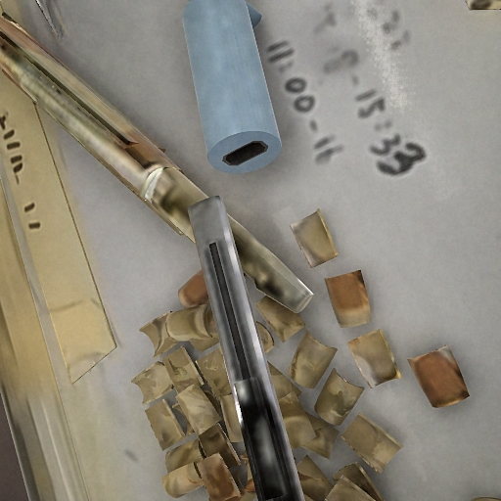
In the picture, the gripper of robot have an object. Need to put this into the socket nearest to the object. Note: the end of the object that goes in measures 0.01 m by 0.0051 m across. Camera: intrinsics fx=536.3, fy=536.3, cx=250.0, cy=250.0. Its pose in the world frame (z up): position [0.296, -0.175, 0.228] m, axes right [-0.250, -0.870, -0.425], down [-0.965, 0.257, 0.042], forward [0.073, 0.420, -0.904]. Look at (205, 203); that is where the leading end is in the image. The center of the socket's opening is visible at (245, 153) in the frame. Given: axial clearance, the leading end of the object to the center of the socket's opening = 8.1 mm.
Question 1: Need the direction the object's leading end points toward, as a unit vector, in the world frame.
[0.96, 0.14, -0.25]
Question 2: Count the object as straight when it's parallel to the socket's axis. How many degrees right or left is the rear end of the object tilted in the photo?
4° right.
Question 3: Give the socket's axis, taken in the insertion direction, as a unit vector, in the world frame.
[0.95, 0.09, -0.30]
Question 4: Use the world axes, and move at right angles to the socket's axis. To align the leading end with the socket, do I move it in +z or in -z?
+z
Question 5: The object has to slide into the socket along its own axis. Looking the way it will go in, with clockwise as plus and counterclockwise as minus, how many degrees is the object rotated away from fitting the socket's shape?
+11°
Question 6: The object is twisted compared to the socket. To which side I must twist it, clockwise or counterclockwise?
Counterclockwise
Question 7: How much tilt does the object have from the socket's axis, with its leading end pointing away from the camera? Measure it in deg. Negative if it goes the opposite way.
-1
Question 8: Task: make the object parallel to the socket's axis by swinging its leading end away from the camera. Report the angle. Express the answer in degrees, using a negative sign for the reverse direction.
1
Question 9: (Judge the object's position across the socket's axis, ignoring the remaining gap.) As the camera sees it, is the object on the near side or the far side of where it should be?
the far side
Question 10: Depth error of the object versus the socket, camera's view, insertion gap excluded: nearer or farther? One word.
farther
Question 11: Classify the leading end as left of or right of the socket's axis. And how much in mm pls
left, 13 mm
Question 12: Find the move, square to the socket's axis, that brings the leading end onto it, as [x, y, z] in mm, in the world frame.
[1.9, -15.9, 1.4]
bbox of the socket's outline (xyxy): [225, 142, 264, 164]
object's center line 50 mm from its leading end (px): (250, 380)
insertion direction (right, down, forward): [-0.19, -0.91, 0.38]
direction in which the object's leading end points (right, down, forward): [-0.25, -0.90, 0.36]
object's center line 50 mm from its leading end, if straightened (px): (236, 382)
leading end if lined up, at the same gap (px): (250, 178)
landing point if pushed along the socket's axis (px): (200, 179)
